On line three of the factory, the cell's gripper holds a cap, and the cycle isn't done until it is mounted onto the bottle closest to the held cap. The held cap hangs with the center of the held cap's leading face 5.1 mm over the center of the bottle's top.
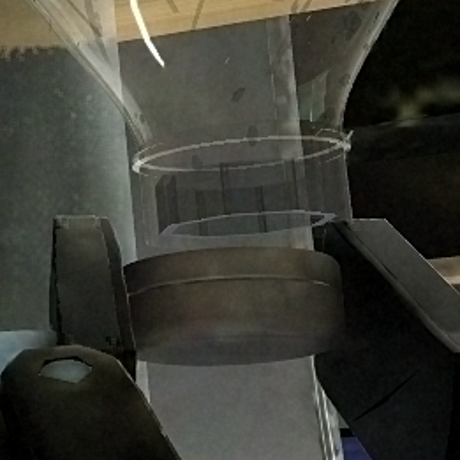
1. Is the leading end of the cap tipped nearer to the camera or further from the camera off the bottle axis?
further
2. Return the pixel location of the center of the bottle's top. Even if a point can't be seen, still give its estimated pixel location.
(247, 225)
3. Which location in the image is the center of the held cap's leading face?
(223, 270)
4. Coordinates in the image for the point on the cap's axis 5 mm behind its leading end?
(227, 312)
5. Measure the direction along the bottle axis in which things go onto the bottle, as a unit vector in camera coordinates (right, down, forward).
[-0.06, -0.97, 0.22]
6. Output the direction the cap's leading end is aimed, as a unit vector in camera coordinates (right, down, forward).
[-0.02, -0.95, 0.31]
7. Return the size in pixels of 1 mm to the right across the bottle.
8.6
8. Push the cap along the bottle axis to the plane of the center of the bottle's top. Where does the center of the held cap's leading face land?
(219, 228)
